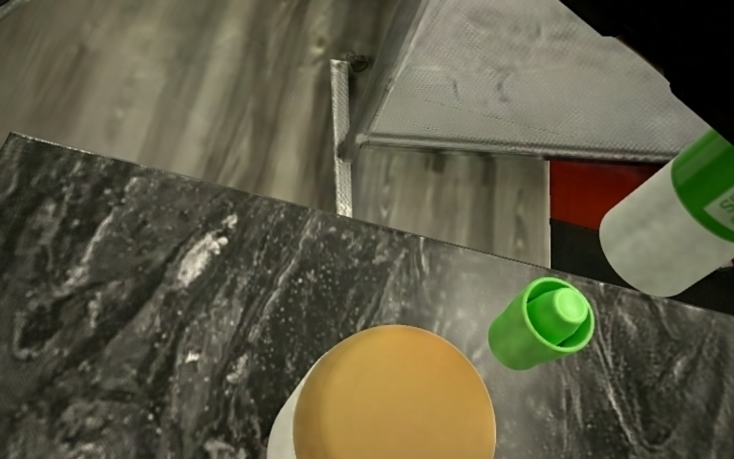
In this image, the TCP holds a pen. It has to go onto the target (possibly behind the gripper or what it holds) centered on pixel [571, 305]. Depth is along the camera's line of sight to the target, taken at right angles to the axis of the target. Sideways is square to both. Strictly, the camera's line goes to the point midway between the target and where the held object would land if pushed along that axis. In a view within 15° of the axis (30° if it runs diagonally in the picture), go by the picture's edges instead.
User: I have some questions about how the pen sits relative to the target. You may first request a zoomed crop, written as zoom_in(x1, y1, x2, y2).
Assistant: zoom_in(434, 110, 734, 410)
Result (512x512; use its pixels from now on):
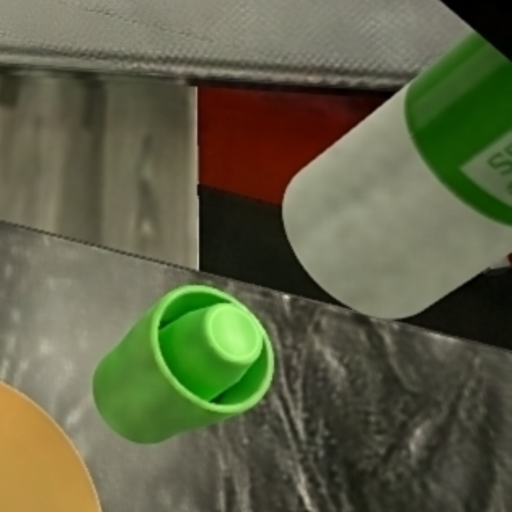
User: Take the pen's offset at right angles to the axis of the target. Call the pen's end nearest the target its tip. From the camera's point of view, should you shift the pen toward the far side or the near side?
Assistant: The far side
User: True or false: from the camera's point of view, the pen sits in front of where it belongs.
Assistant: True
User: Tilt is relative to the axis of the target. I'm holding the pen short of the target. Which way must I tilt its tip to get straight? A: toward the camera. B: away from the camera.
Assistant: B
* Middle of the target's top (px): (234, 332)
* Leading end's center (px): (357, 241)
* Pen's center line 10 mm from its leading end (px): (424, 192)
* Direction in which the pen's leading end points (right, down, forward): [-0.28, 0.50, 0.82]
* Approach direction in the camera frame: [-0.25, 0.45, 0.86]
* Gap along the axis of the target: 33 mm
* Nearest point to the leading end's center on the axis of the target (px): (398, 227)
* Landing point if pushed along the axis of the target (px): (198, 345)
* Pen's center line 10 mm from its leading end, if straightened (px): (423, 197)
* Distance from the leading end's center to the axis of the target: 6 mm
